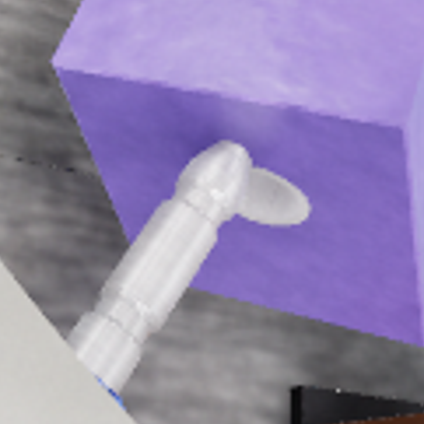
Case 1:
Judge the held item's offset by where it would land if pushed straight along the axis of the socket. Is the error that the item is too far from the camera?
No

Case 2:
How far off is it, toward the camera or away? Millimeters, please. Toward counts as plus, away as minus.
+17.1 mm

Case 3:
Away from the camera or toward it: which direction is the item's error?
Toward the camera.

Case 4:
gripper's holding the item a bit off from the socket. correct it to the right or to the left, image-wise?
to the right

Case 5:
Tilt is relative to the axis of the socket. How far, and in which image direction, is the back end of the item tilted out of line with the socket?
12° to the left
